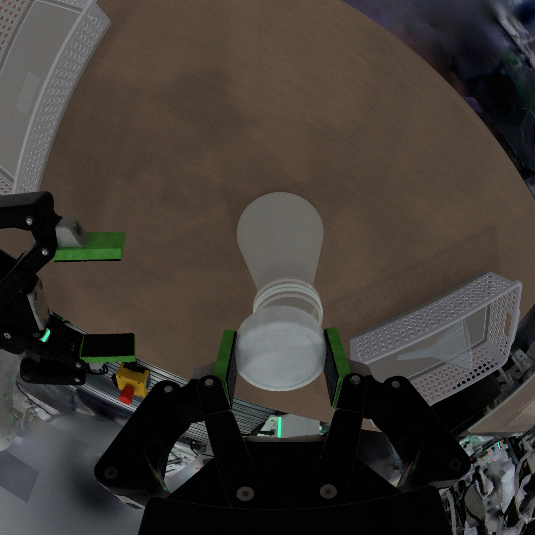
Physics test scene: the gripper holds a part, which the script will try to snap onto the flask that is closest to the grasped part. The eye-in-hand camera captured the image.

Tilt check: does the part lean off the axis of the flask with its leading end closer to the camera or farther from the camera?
farther
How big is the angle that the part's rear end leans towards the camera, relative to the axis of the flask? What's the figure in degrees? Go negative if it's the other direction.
6.2
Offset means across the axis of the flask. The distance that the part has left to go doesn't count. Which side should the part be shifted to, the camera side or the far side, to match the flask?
The camera side, 3 mm.
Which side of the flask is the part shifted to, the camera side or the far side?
The far side, 3 mm.
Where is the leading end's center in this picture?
[280, 341]
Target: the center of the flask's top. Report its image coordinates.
[288, 322]
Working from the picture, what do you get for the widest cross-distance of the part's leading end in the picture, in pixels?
87 px
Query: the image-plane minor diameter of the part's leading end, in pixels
67 px
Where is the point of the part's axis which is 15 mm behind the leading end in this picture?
[280, 357]
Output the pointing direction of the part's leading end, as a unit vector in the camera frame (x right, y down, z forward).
[0.01, -0.38, 0.92]
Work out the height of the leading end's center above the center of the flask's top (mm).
14 mm
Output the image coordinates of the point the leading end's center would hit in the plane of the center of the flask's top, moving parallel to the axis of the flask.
[279, 326]
